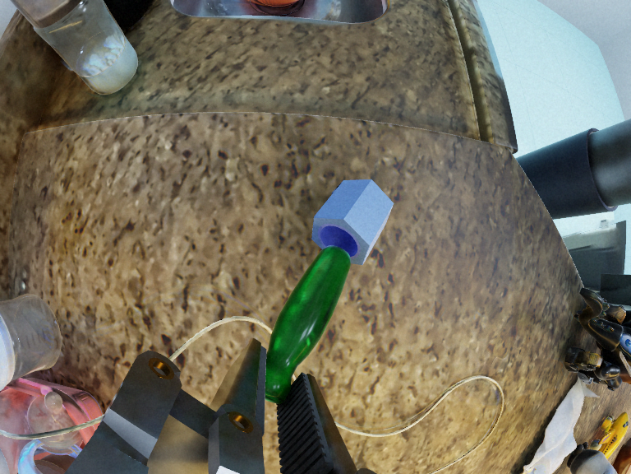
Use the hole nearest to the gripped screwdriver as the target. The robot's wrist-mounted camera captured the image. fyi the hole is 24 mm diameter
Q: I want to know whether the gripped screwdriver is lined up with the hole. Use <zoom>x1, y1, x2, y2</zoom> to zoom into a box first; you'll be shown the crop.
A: <zoom>210, 180, 400, 370</zoom>
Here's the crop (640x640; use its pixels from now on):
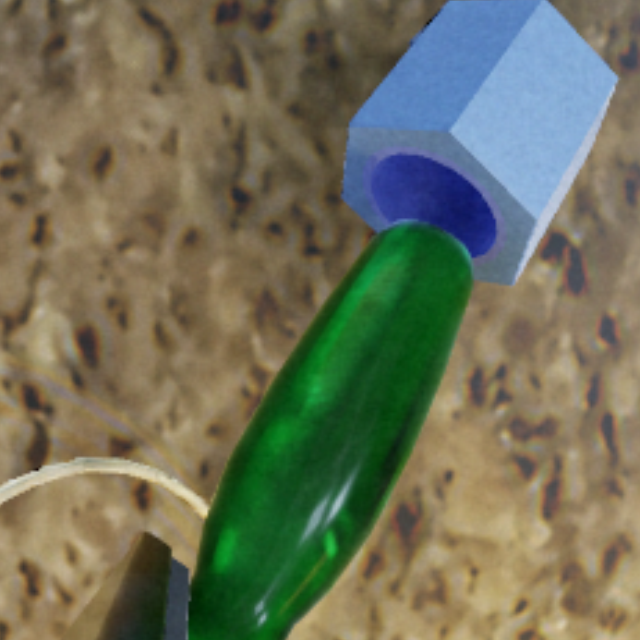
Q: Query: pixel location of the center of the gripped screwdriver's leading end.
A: (431, 245)
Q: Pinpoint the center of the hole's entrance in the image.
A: (432, 208)
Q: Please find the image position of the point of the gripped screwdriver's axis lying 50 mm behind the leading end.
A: (296, 503)
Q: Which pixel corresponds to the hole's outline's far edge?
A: (411, 241)
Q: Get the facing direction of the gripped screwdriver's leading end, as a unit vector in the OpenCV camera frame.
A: [0.42, -0.70, 0.57]
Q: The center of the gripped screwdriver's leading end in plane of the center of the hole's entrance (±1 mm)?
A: No
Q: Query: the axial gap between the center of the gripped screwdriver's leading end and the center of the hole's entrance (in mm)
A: 6 mm
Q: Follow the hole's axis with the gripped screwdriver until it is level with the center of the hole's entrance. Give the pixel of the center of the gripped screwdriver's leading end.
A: (448, 219)
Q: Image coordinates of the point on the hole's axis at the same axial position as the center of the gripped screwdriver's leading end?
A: (414, 234)
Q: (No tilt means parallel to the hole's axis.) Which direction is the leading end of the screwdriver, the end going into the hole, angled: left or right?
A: left
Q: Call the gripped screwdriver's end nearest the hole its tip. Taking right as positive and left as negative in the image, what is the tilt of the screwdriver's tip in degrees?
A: -5°
